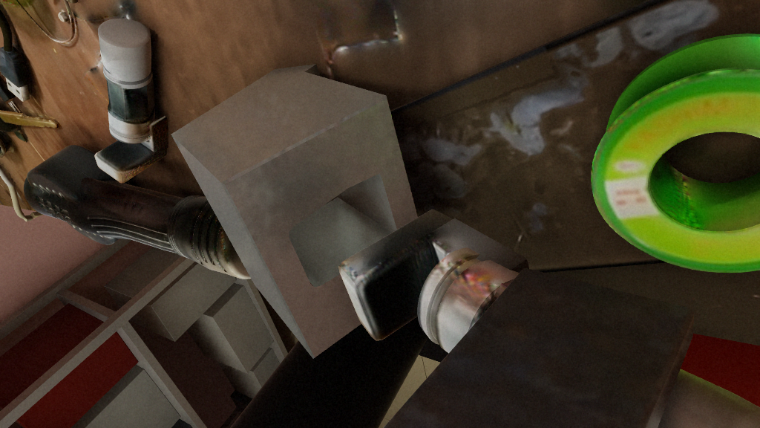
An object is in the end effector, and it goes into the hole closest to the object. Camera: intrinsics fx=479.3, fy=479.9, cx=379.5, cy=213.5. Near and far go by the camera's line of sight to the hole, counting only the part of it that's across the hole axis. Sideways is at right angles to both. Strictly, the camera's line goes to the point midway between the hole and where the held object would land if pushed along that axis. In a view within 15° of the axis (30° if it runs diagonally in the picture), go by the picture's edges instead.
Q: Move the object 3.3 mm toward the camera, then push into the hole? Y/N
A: No. That move goes the wrong way. Swing the object's back end 5.7° away from the camera, pivoting on its leading end. Move the object 3.3 mm away from the camera. Then push it straight in.

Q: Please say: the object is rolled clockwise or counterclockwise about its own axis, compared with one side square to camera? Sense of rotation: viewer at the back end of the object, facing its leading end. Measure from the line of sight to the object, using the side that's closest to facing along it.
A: Clockwise

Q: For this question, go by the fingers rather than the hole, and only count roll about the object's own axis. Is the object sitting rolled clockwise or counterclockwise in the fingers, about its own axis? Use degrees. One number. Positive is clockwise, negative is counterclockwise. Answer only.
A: 0.7
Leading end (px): x=393, y=265
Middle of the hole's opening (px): x=346, y=232
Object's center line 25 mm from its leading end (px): x=463, y=317
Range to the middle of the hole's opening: 13.0 cm
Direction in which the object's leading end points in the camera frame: [-0.50, -0.30, 0.81]
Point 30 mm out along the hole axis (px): x=415, y=283
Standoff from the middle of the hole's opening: 24.6 mm
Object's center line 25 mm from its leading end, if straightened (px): x=470, y=322
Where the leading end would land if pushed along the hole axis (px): x=339, y=225
